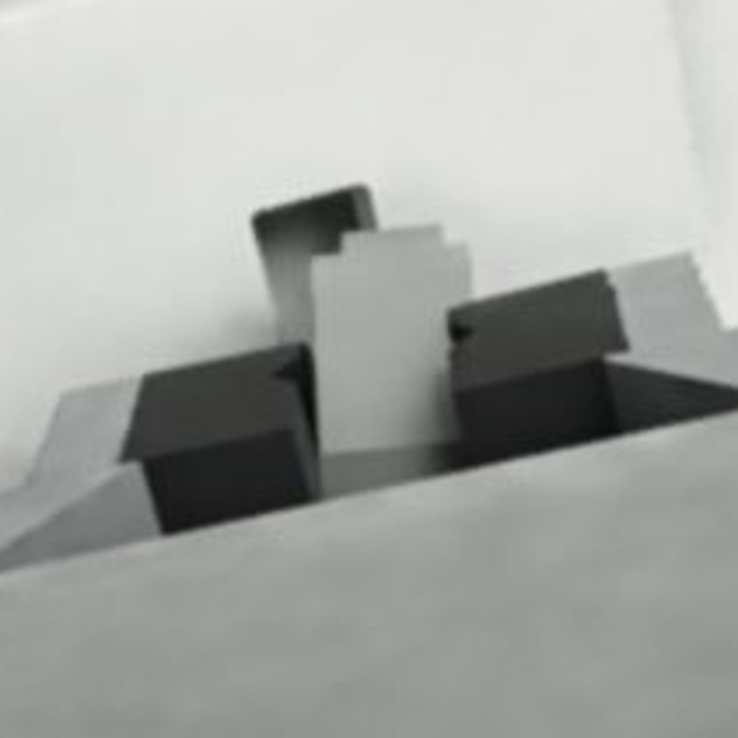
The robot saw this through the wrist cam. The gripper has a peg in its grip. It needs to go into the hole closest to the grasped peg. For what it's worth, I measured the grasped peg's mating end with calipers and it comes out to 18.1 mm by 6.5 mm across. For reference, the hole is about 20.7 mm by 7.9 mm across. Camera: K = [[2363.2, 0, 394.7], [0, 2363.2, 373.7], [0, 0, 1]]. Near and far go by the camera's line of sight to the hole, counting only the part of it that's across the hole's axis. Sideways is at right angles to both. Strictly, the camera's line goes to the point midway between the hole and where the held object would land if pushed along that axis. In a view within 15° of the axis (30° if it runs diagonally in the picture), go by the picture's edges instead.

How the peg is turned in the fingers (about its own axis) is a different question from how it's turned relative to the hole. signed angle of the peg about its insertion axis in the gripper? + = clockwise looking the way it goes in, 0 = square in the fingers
+8°

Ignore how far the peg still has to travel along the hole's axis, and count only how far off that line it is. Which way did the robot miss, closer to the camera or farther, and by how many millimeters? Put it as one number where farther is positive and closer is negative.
+2 mm

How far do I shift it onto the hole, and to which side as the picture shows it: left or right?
3 mm to the left

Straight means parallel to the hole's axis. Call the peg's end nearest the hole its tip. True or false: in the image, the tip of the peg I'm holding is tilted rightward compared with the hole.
True

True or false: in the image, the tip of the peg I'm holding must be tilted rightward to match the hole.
False

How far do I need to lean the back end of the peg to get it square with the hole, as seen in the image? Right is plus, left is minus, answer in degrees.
10°

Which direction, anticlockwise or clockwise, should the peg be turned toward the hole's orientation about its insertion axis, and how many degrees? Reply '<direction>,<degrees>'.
anticlockwise,7

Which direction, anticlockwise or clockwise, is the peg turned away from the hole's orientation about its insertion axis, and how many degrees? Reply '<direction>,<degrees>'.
clockwise,7
